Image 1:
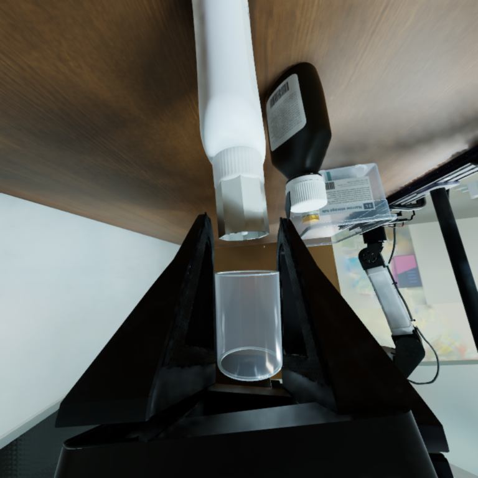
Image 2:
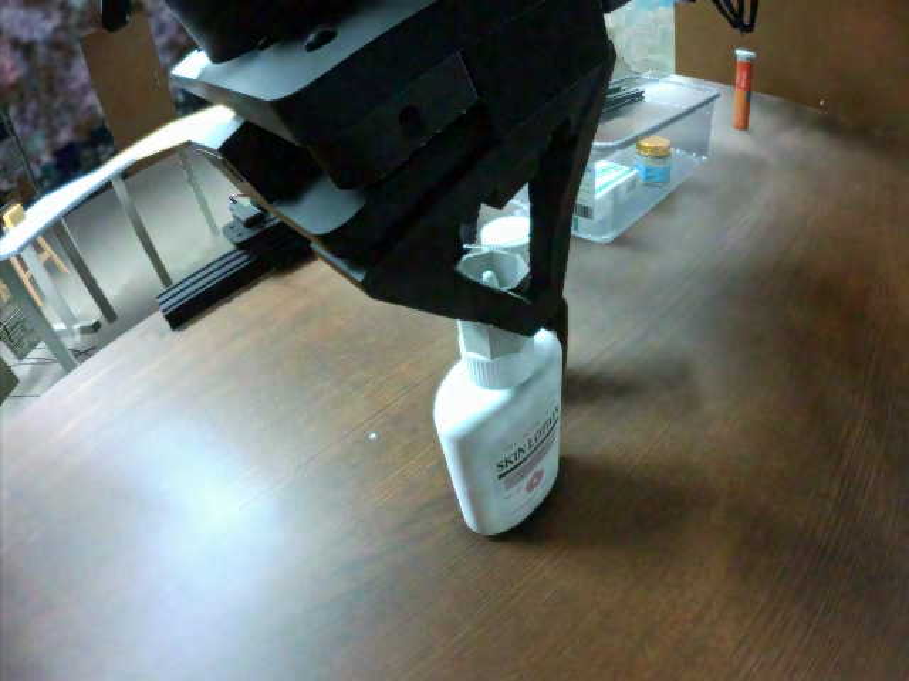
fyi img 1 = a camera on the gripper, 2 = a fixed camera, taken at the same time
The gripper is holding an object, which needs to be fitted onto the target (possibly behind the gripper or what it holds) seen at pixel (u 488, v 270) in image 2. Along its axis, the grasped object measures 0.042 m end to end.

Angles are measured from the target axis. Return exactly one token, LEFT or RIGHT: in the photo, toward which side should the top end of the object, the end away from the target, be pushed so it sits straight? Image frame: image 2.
LEFT
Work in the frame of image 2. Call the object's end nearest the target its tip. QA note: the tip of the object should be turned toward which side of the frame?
Right
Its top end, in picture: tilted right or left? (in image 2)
right
